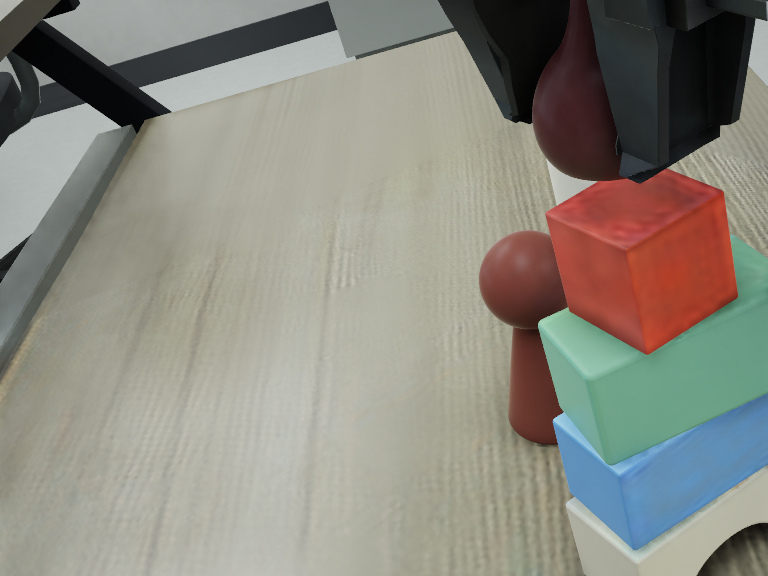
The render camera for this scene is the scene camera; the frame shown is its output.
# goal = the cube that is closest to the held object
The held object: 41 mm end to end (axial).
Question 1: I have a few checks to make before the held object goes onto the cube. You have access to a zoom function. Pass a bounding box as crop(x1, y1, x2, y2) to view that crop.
crop(388, 20, 768, 400)
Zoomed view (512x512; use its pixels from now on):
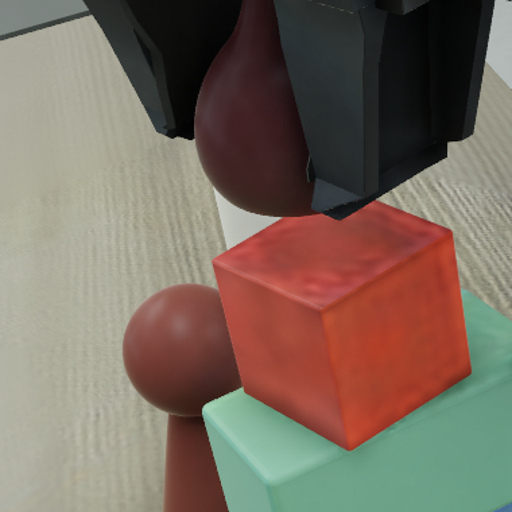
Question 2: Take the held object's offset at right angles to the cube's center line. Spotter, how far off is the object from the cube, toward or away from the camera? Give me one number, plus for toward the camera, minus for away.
+1.3 mm
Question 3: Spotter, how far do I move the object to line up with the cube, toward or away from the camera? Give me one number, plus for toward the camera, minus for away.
-1.3 mm
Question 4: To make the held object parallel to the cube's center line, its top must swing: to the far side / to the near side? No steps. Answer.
Far side
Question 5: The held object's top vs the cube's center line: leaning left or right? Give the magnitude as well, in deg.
Right, 4 degrees
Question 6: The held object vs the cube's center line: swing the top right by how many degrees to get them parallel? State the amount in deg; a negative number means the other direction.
-4
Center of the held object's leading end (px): (303, 171)
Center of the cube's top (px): (327, 241)
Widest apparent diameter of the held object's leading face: 185 px
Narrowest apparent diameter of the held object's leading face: 90 px
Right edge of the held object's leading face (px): (396, 157)
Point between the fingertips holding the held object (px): (296, 147)
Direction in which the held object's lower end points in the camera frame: [0.23, 0.78, 0.58]
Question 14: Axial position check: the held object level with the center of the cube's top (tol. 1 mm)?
No
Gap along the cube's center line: 1.45 cm
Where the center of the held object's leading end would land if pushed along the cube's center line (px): (317, 247)
